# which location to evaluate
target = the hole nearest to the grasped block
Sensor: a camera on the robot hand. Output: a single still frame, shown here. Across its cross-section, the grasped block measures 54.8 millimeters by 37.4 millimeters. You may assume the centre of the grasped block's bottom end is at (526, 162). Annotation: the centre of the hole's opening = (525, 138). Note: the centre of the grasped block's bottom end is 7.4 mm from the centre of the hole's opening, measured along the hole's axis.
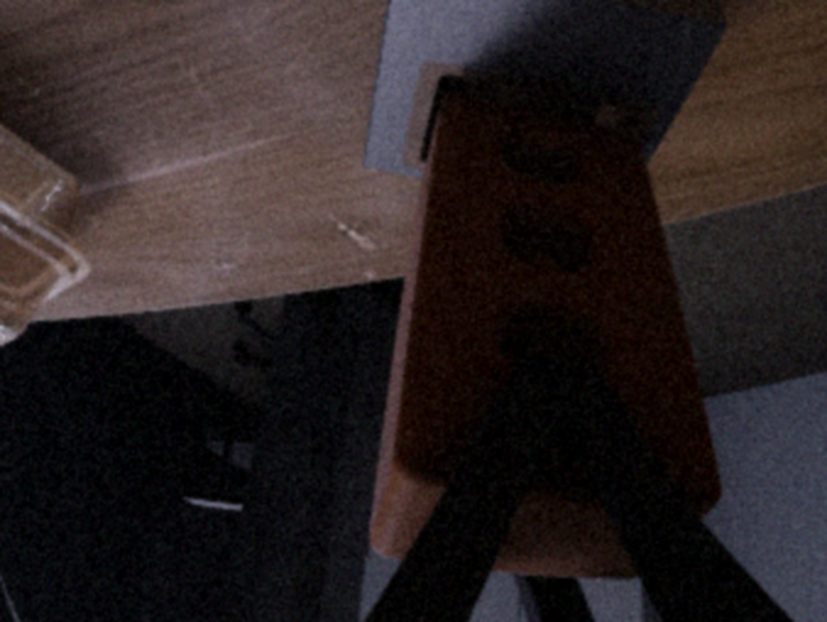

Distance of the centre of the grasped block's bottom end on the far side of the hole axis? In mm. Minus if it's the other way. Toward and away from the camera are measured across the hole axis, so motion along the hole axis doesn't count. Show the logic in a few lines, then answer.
Leading end at (526, 162), hole at (525, 138)
Gap along the axis ≈ 7.4 mm
Pushed straight in, it lands at (527, 142)
Its miss has a component of 3.8 px farther from the camera
Scale that way ≈ 2.31 px/mm
Offset = 3.8 / 2.31 = 1.6 mm
So: +1.6

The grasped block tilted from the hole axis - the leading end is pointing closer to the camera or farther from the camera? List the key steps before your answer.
If it were straight, the grasped block would be seen about 51° from end-on
It's seen about 36° from end-on
Its rear end leans 51 - 36 = 15° closer to the camera, so its leading end points farther from the camera
So: Farther

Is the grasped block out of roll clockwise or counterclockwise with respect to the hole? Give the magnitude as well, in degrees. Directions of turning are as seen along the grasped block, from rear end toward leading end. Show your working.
Across its leading end, its midline runs from (433, 142) to (615, 180)
Matched to the hole, that would run from (433, 143) to (616, 179)
So it's rolled about 1° clockwise
So: Clockwise, 1 degree
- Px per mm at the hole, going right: 3.5
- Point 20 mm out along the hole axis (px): (523, 195)
